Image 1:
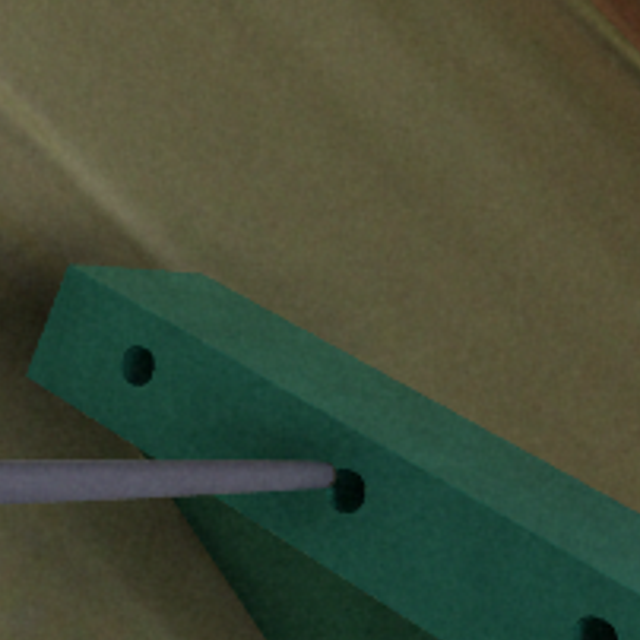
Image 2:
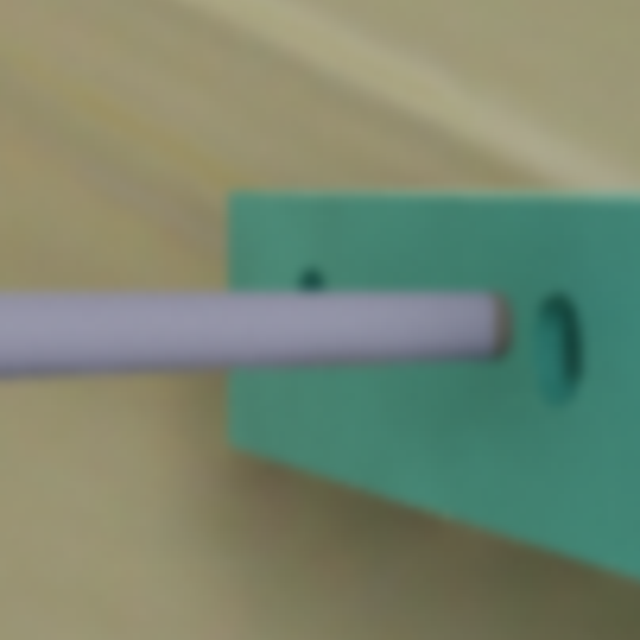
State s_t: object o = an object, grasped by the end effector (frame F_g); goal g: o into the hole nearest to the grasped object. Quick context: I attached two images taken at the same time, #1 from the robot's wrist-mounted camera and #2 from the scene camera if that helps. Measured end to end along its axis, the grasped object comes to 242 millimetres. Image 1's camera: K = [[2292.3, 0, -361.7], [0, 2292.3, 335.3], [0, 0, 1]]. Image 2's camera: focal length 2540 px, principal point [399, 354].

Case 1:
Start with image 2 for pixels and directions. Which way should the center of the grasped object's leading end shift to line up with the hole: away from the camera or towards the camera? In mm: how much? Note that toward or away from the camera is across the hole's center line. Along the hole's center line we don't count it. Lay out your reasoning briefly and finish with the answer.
Image 2: leading end at [501, 325], hole at [557, 350]
Image 1: leading end at [325, 474], hole at [345, 491]
Let g be the gap along the axis, d the offset away from image 2's camera, and s the offset downward in image 2
s ≈ -1.5 mm
In image 2 it looks 3.2 mm out along the axis: 0.91 g + 0.42 d = 3.2
In image 1 it looks 2.7 mm out along the axis: 0.55 g + 0.76 d + 0.36 s = 2.7
Solving: g = 2.3 mm, d = 2.6 mm
=> towards, 2.6 mm
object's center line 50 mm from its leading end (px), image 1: [111, 479]
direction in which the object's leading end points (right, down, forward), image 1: [0.76, 0.03, 0.64]
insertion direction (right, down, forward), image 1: [0.77, 0.03, 0.64]
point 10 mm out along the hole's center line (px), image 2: [394, 354]
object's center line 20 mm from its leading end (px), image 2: [170, 332]
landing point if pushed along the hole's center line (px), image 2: [537, 324]
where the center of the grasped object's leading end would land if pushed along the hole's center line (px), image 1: [334, 474]
